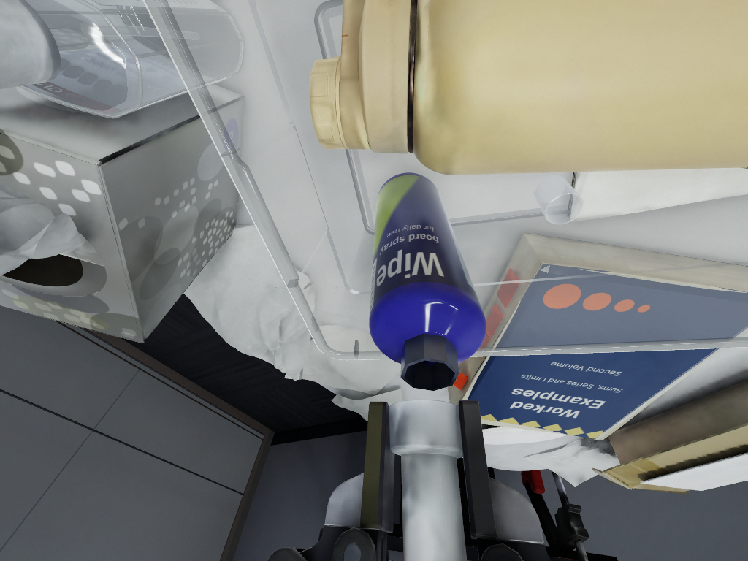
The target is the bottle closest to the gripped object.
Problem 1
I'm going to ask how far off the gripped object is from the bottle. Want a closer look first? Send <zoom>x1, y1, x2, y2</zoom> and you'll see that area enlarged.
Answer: <zoom>310, 221, 650, 561</zoom>
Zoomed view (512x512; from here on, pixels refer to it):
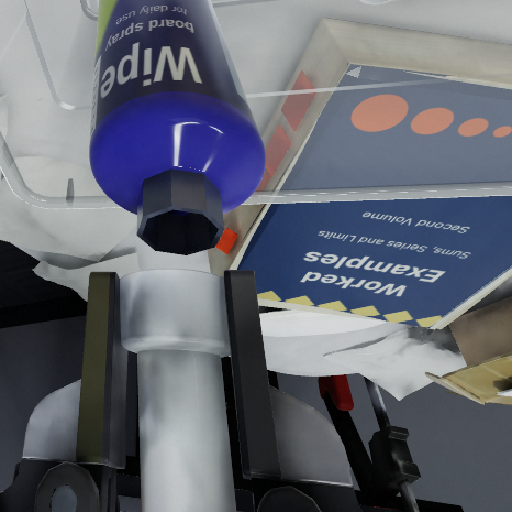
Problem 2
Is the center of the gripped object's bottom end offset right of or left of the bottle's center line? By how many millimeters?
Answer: 1.9 mm left
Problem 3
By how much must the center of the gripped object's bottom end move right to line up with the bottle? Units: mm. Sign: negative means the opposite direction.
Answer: 1.9
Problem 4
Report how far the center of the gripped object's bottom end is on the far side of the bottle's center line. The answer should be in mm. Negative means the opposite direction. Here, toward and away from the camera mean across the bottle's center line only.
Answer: 7.9
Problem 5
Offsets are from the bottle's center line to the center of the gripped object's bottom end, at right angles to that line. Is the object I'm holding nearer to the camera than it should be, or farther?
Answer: It's farther than it should be.
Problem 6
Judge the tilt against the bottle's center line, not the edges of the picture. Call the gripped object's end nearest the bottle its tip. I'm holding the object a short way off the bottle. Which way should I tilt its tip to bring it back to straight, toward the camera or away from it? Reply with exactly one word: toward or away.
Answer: away
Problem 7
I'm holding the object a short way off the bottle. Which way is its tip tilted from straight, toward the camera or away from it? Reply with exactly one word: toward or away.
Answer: toward
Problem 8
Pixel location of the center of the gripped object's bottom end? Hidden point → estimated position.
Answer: [173, 283]
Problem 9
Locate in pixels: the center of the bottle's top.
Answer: [179, 232]
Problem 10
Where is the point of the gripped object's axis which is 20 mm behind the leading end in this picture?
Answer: [176, 374]
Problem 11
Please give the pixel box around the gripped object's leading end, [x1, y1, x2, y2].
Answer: [119, 267, 229, 296]
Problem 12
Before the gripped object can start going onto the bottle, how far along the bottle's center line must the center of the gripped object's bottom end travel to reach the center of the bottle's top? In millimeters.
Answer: 9.7 mm
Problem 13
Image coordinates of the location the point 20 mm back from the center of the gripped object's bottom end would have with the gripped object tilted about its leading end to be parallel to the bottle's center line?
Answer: [175, 368]
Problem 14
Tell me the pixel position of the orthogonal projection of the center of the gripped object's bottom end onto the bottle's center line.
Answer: [180, 267]
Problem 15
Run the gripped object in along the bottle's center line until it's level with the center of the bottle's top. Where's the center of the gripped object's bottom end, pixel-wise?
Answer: [172, 248]
